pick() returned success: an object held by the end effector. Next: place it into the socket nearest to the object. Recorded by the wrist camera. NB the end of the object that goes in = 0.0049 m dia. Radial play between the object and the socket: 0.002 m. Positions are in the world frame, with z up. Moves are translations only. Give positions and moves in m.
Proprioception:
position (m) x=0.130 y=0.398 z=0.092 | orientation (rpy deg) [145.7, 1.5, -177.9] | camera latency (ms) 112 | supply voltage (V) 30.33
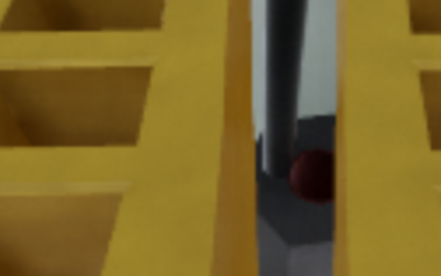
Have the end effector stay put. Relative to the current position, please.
x=0.000 y=0.000 z=0.000

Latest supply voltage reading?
30.33 V
